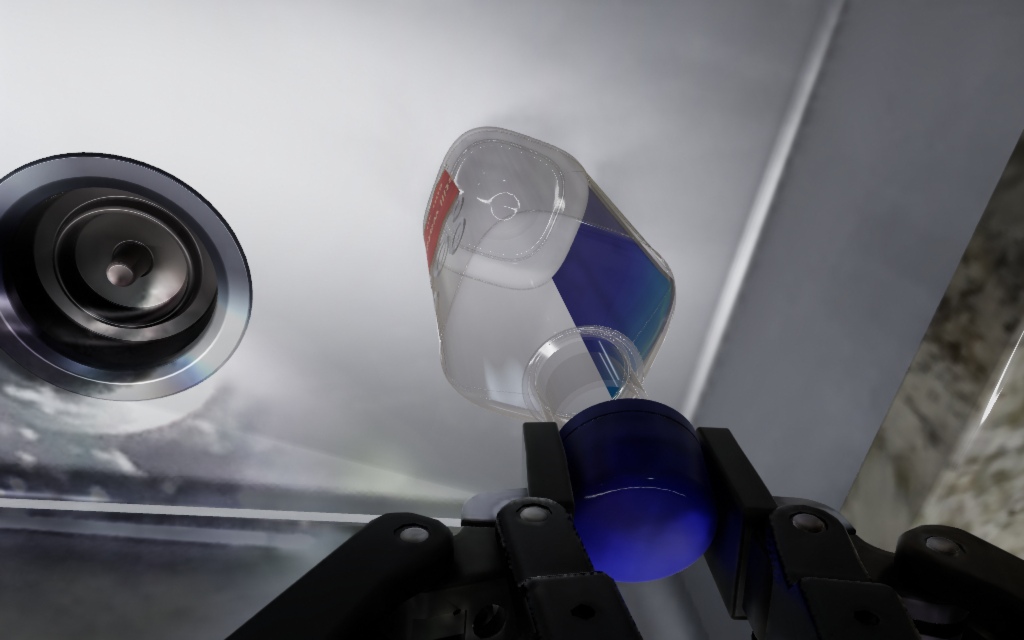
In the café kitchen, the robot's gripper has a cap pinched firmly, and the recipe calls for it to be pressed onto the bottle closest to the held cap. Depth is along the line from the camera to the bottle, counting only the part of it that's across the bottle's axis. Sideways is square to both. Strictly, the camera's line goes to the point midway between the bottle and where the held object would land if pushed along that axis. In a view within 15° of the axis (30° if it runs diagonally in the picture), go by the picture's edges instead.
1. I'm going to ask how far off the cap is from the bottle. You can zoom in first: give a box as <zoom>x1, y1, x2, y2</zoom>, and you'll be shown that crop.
<zoom>440, 190, 780, 530</zoom>
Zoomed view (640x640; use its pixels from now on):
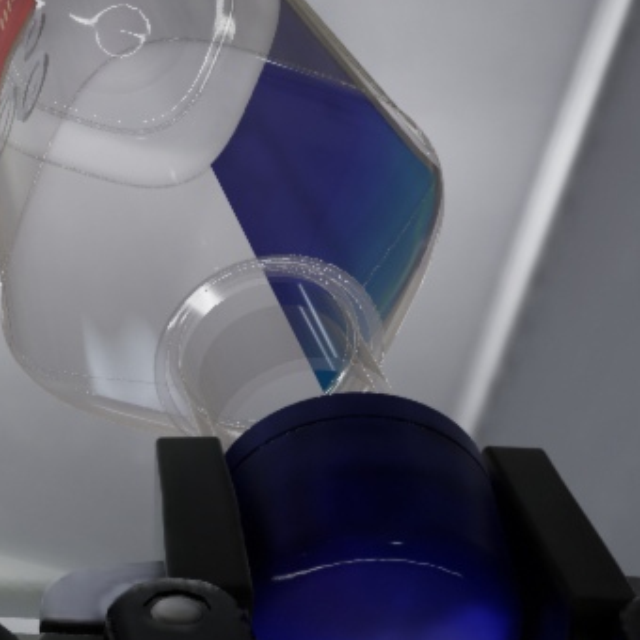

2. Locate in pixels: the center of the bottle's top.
(307, 444)

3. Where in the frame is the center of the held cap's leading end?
(347, 498)

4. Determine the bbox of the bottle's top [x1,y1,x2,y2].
[208, 356, 404, 526]

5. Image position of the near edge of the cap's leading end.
(300, 399)

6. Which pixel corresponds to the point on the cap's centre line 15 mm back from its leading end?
(364, 600)

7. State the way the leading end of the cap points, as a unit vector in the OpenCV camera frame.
[0.00, -0.55, 0.83]

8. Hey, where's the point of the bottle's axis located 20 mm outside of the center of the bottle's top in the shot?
(351, 541)

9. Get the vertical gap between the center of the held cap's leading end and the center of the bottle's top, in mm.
20.5

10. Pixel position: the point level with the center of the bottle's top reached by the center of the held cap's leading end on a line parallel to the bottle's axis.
(302, 401)

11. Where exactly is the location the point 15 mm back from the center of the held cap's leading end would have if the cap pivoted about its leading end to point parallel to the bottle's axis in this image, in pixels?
(387, 584)

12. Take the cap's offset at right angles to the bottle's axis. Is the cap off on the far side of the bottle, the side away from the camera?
No

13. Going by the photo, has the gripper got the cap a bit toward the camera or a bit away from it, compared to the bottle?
A bit toward the camera, 6.2 mm.

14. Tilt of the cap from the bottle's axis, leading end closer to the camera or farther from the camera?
closer

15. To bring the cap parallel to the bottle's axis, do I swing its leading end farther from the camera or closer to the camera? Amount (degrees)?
4° farther

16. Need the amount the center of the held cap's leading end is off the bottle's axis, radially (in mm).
6.4
